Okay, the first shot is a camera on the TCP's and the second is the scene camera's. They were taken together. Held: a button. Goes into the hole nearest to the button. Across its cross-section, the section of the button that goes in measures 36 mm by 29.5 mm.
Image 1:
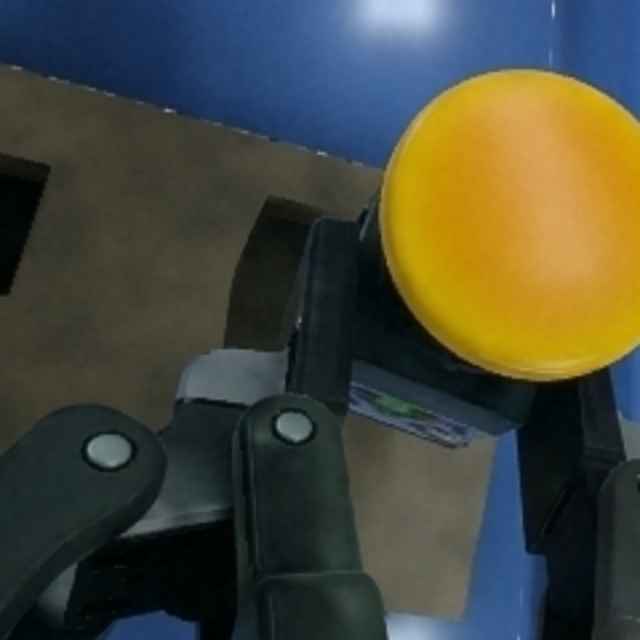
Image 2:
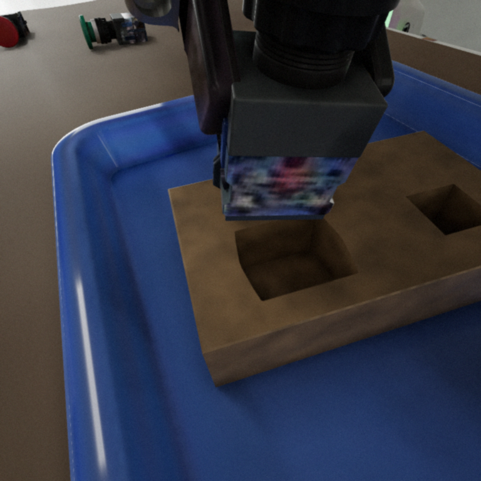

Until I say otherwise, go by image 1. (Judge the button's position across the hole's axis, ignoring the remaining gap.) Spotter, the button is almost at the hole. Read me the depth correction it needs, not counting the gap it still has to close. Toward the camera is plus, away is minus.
+4.4 mm
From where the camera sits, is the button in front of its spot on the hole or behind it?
behind
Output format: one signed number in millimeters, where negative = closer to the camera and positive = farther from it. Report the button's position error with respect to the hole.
4.4
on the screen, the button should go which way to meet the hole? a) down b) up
b
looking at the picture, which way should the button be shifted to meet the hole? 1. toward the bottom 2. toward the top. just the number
2
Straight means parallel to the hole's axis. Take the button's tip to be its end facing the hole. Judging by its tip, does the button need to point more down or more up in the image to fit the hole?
up
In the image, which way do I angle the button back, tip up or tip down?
Tip up
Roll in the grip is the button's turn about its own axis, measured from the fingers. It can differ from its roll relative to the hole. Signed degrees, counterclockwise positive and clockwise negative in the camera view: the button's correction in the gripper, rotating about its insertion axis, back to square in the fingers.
10.1°
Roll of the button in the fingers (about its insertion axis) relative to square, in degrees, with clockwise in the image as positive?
10.1°
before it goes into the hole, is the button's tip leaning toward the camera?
no
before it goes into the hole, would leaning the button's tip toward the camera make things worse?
no
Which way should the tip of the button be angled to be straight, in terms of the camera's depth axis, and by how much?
Toward the camera, 4.2°
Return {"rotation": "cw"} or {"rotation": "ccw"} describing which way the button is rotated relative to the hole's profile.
{"rotation": "cw"}
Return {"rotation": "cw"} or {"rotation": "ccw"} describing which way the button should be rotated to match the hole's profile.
{"rotation": "ccw"}
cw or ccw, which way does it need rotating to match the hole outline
ccw
